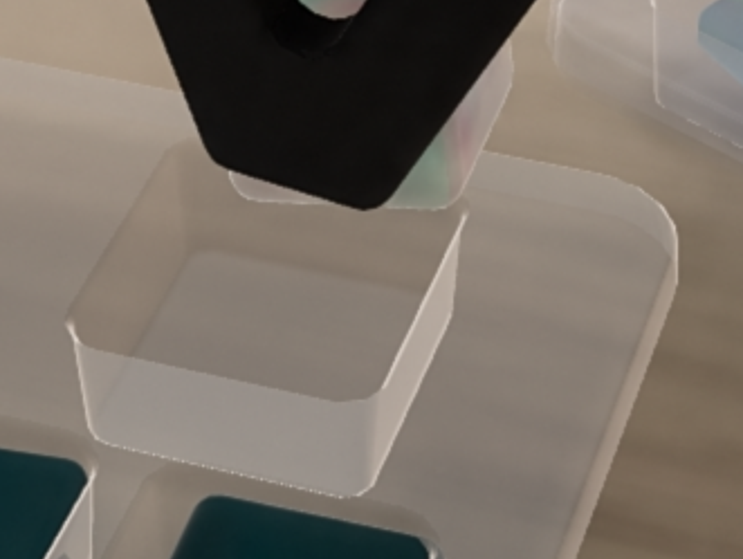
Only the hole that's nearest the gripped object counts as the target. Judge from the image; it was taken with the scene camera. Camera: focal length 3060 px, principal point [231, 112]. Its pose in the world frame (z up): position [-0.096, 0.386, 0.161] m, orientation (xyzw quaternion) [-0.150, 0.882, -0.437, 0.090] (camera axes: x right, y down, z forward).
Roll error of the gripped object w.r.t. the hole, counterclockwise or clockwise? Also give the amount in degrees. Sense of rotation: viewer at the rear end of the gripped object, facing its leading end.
counterclockwise, 3°

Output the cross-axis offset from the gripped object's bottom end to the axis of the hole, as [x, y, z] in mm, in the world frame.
[9.6, -0.7, 0.0]

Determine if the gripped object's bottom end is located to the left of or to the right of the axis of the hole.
right

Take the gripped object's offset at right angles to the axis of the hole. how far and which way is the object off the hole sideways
8.8 mm right

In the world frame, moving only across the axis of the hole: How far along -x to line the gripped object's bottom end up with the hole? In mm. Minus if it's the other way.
-9.6

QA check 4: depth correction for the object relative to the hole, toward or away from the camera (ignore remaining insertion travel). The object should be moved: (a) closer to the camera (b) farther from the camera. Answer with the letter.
b

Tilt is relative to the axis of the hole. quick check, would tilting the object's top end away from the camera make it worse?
yes

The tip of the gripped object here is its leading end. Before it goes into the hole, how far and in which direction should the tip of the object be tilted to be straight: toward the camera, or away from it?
7° away from the camera

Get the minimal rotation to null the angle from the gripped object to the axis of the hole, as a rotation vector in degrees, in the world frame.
[-5, -9, 0]

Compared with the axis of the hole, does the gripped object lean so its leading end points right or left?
right

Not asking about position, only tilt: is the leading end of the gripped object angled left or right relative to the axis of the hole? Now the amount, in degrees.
right, 6°

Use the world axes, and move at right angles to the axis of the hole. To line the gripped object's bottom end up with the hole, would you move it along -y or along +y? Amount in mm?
-y, 0.7 mm
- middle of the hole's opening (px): [271, 261]
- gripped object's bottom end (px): [377, 148]
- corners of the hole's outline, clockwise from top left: [182, 130], [476, 189], [371, 408], [55, 337]
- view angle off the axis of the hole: 50°
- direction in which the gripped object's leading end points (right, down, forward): [0.14, 0.86, 0.49]
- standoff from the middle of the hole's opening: 14.8 mm
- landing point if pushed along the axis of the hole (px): [377, 289]
